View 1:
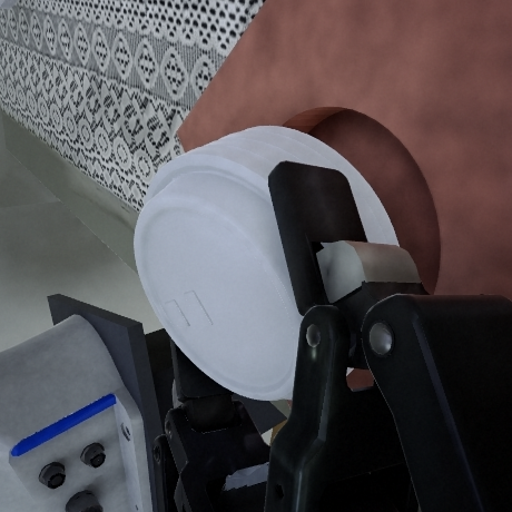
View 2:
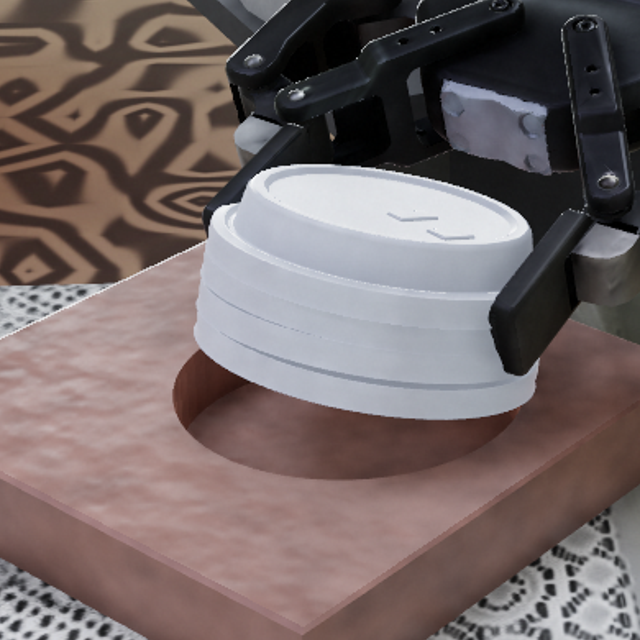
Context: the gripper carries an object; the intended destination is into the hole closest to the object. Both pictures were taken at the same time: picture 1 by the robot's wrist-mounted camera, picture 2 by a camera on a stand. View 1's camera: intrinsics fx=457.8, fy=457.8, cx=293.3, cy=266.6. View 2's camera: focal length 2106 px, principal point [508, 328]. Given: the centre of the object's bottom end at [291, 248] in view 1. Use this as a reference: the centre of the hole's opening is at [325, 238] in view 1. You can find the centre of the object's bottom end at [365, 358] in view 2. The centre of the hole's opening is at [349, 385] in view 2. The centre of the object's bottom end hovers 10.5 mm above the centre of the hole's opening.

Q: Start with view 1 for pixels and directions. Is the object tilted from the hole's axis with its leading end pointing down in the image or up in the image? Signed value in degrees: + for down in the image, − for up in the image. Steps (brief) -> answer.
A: Leading end at [291, 248]
30 mm back along its center line: [232, 292]
If it were straight, that would be at [218, 267]
The difference has a component of 27.2 px down in the image
At about 3.37 px/mm, that's 27.2 / 3.37 = 8.1 mm
Its tail end leans asin(8.1 / 30) = 16° that way, so its leading end points up in the image
Final answer: -16
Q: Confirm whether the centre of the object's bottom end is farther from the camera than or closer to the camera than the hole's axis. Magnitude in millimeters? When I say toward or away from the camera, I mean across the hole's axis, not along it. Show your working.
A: View 1: leading end at [291, 248], hole at [325, 238]
View 2: leading end at [365, 358], hole at [349, 385]
Let g be the gap along the axis, d the offset away from view 1's camera, and s the offset downward in view 1
s ≈ 0.3 mm
In view 1 it looks 12.1 mm out along the axis: 0.69 g + 0.72 d = 12.1
In view 2 it looks 6.4 mm out along the axis: 0.87 g - 0.41 d + 0.28 s = 6.4
Solving: g = 10.5 mm, d = 6.8 mm
Final answer: farther, 6.8 mm
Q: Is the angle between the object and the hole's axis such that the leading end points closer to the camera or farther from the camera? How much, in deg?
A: farther, 3 deg
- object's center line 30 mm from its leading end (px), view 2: [386, 238]
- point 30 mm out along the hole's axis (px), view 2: [346, 276]
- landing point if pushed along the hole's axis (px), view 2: [366, 396]
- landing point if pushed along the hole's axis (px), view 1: [312, 242]
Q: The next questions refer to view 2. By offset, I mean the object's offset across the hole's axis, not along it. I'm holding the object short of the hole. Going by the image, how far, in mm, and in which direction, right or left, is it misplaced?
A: 4.1 mm, right
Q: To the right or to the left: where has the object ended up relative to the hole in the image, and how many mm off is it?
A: To the right, 4.1 mm
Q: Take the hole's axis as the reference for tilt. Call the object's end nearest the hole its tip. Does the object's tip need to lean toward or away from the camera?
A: It needs to lean away from the camera.
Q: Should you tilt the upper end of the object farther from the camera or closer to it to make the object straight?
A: closer
